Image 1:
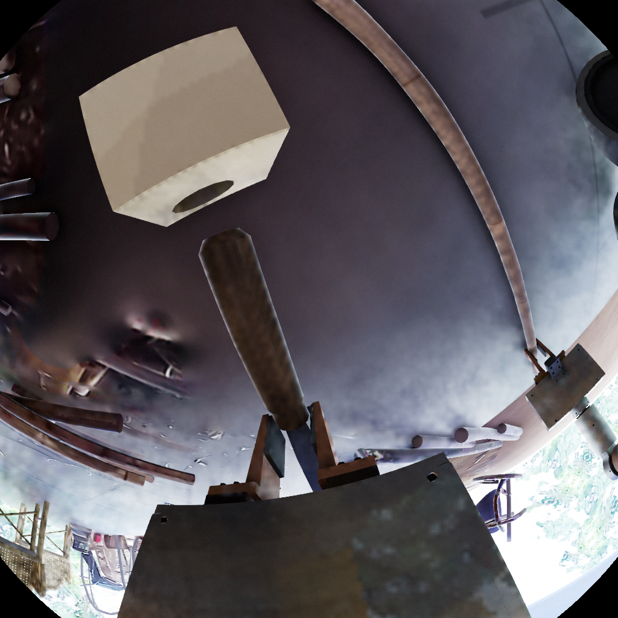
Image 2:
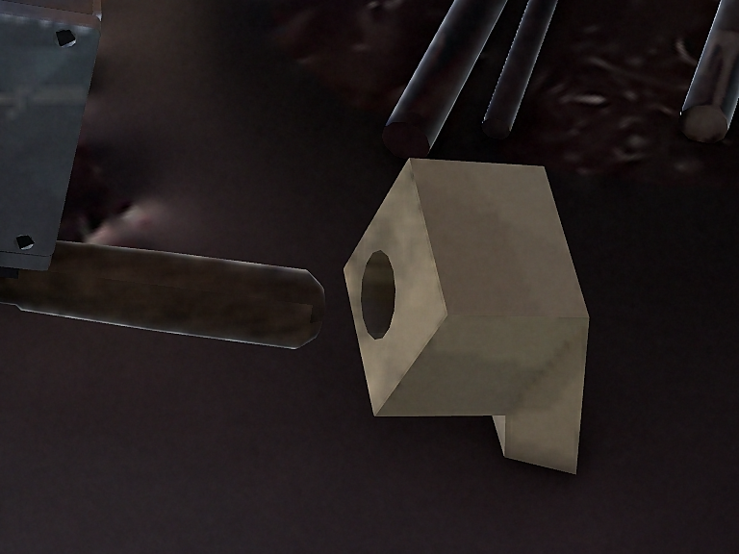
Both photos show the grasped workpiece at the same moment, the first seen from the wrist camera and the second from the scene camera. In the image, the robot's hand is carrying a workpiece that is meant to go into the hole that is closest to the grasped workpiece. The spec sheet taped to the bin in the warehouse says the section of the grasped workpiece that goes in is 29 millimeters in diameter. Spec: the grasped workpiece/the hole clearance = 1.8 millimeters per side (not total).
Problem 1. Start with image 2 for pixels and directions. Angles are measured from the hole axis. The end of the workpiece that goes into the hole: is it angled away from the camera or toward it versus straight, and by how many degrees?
Toward the camera, 3°
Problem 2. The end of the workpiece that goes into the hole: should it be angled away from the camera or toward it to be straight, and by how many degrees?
Away from the camera, 3°
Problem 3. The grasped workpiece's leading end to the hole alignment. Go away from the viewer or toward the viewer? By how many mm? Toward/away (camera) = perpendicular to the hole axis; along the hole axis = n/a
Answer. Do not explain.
10.7 mm toward
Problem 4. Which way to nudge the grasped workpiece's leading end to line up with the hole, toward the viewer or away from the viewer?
toward
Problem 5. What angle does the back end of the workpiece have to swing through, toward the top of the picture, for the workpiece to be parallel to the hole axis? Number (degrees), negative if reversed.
-6
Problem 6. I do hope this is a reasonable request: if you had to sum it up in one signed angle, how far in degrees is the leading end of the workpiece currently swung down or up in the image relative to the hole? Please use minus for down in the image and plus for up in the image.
-6°
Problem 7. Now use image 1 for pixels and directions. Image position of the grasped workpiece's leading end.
(221, 234)
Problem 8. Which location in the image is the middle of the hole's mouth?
(203, 196)
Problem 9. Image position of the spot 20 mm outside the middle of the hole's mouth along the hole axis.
(220, 233)
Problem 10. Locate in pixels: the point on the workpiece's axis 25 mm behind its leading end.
(236, 279)
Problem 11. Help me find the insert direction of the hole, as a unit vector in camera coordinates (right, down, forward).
[-0.40, -0.87, -0.31]
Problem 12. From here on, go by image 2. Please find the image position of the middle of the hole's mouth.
(377, 294)
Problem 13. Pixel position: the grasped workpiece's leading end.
(316, 311)
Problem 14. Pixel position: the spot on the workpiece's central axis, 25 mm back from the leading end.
(249, 302)
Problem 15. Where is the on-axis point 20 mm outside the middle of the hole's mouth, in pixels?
(325, 293)
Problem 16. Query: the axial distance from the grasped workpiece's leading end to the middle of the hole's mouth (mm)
19.5
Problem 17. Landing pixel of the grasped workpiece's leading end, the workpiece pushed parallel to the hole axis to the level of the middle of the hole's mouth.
(366, 312)
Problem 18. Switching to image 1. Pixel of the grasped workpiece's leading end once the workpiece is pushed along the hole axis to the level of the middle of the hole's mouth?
(205, 201)
